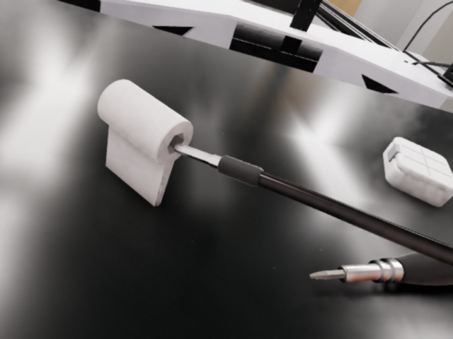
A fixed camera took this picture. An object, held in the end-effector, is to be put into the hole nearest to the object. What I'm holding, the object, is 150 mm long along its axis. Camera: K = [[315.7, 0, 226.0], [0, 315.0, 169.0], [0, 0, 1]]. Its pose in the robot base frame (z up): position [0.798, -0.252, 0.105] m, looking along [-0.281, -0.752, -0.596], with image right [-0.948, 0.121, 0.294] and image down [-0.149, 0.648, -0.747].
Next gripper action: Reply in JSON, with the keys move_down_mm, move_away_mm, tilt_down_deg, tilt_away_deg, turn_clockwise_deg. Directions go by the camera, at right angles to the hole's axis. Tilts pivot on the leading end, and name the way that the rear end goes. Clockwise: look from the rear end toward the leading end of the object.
{"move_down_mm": -1.1, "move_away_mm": 2.6, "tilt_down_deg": 13, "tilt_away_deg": 4, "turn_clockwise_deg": 0}
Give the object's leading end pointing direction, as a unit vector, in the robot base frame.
[0.77, -0.59, -0.22]
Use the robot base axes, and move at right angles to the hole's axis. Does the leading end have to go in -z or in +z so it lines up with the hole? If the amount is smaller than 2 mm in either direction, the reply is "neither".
neither
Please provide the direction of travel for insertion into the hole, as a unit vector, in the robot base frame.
[0.73, -0.68, 0.00]
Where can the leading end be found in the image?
(176, 147)
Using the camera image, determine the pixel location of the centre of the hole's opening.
(176, 143)
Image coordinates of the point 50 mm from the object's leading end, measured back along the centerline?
(299, 193)
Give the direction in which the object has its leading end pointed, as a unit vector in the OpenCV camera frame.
[-0.87, -0.33, 0.36]
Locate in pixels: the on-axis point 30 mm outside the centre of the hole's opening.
(234, 186)
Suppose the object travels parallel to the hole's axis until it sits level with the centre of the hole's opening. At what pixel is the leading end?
(171, 144)
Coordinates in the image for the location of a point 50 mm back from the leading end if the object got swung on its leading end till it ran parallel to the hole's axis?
(282, 225)
